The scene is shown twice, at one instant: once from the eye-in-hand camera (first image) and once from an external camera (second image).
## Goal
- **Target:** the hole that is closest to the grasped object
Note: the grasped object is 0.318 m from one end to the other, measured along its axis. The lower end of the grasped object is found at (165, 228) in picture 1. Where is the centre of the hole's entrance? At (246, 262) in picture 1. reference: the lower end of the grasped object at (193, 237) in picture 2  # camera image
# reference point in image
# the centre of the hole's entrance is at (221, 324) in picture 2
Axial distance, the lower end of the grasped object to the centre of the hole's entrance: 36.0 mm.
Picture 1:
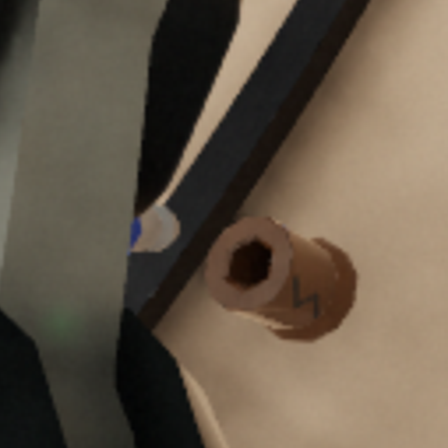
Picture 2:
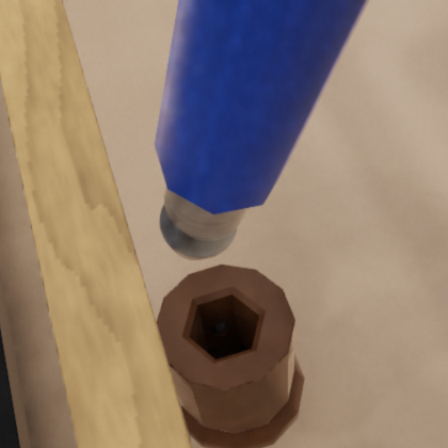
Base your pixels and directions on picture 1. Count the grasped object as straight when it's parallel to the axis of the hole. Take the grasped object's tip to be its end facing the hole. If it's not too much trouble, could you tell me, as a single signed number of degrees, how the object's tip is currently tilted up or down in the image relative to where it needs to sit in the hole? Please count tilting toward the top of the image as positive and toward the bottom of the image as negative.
+12°
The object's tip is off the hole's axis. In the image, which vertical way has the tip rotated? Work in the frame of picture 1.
Up
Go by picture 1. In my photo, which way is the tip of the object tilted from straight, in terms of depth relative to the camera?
Away from the camera
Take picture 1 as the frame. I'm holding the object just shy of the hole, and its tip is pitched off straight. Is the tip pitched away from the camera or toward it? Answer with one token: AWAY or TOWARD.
AWAY
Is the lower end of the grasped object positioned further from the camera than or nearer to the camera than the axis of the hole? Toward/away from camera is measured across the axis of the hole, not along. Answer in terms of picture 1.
further
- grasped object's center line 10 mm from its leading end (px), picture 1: (144, 227)
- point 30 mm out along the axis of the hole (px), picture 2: (215, 244)
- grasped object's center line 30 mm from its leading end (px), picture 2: (228, 130)
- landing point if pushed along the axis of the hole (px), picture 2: (204, 335)
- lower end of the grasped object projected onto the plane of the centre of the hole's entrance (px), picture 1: (234, 259)
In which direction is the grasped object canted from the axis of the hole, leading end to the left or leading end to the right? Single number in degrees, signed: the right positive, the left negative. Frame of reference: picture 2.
-11
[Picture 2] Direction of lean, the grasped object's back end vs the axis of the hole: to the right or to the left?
right
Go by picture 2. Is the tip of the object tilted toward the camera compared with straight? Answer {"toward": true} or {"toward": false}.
{"toward": false}
